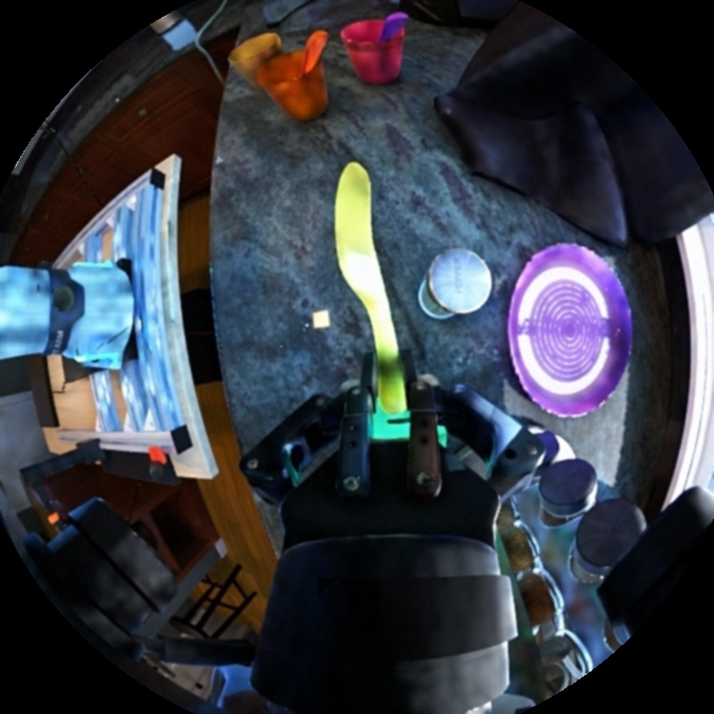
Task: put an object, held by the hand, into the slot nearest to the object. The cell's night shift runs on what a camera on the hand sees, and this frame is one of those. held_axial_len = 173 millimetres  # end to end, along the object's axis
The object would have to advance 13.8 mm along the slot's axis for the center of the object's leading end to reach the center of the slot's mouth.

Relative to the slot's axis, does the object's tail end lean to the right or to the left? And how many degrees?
Left, 2 degrees

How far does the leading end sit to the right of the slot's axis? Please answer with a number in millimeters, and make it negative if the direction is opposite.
-3

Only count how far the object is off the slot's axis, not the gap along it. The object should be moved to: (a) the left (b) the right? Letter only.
b

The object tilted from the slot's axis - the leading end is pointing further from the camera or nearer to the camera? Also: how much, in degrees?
Further, 1 degree

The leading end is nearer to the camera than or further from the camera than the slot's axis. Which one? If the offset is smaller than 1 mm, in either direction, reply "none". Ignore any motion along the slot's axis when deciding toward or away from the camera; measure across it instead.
Nearer

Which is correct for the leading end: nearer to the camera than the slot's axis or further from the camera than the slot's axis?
Nearer
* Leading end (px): (395, 413)
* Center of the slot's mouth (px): (400, 421)
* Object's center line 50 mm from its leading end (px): (386, 363)
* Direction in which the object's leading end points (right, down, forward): [0.22, 0.79, 0.57]
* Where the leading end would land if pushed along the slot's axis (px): (397, 424)
